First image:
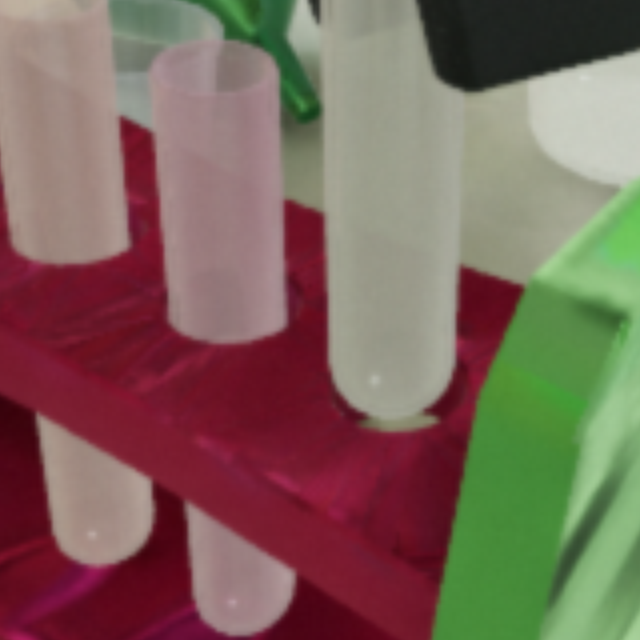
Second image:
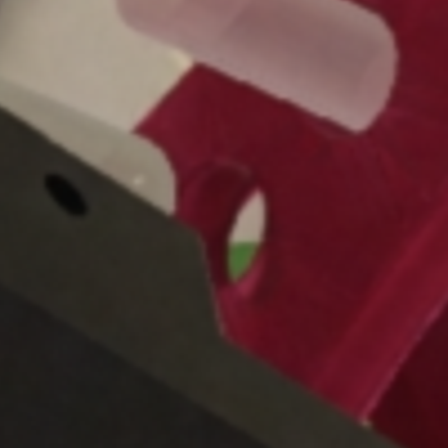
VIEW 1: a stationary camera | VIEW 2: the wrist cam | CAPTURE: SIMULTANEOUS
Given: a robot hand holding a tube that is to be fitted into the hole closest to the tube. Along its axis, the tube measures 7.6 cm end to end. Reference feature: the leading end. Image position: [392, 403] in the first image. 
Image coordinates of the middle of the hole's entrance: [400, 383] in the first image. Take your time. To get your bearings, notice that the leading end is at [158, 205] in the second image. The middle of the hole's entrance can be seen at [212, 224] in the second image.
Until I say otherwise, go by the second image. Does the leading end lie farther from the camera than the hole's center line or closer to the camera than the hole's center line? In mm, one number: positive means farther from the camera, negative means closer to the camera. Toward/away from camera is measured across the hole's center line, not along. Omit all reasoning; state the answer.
5.7
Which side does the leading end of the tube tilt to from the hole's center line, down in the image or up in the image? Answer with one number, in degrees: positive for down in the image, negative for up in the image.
1
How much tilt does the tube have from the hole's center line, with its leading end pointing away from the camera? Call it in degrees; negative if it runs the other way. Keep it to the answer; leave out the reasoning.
-1
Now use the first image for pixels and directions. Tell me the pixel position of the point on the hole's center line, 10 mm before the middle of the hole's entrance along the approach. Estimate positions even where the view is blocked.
[402, 301]
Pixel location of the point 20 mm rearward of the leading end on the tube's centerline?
[393, 228]
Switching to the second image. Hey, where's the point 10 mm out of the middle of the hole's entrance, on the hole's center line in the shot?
[141, 196]
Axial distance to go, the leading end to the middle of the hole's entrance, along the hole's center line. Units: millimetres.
2.4 mm
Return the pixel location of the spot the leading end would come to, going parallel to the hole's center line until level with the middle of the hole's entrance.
[175, 211]
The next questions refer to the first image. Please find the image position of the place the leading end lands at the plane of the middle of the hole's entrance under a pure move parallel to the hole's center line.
[392, 422]
